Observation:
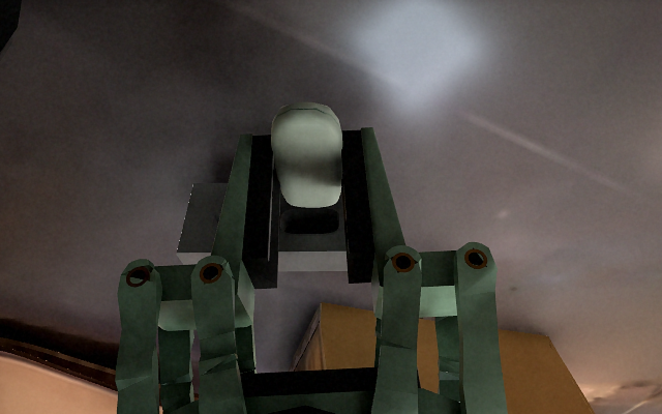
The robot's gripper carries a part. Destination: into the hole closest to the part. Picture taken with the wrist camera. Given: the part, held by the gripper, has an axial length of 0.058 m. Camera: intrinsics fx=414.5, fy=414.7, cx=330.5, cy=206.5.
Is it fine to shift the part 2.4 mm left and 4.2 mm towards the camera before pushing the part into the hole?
No. Tilt the part's rear end 4 deg away from the camera, pivoting on its leading end. Then make that move, and push it straight in.
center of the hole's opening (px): x=309, y=220
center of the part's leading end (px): x=313, y=203
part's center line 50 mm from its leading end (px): x=305, y=126
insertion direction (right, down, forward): [0.03, 0.57, 0.82]
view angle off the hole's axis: 33 deg
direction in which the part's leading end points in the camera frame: [0.01, 0.51, 0.86]
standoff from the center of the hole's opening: 6.6 mm
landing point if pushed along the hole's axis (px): x=314, y=212
